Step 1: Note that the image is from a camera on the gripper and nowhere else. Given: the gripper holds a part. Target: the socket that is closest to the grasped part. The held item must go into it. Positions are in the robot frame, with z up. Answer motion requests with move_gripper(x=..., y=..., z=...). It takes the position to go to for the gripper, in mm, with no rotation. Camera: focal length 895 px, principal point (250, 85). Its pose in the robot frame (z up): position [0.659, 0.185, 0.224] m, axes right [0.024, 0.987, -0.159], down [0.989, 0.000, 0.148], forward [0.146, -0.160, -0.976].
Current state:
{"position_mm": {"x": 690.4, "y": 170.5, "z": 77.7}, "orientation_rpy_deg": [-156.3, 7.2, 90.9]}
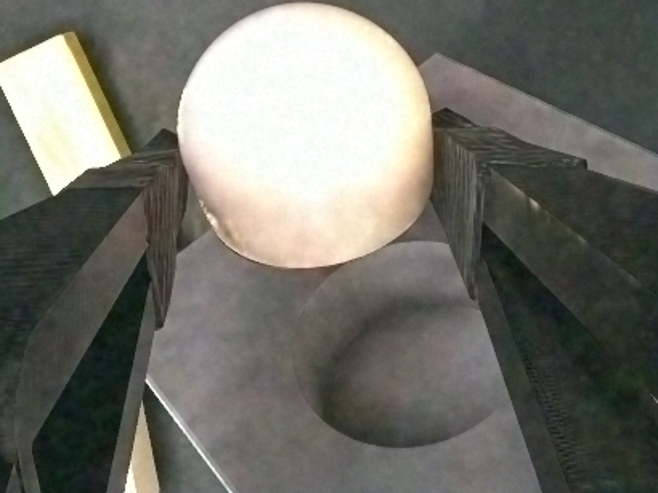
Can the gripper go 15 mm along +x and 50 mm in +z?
move_gripper(x=705.4, y=170.5, z=127.7)
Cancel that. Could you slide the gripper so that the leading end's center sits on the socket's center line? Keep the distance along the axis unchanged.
move_gripper(x=693.2, y=177.7, z=85.6)
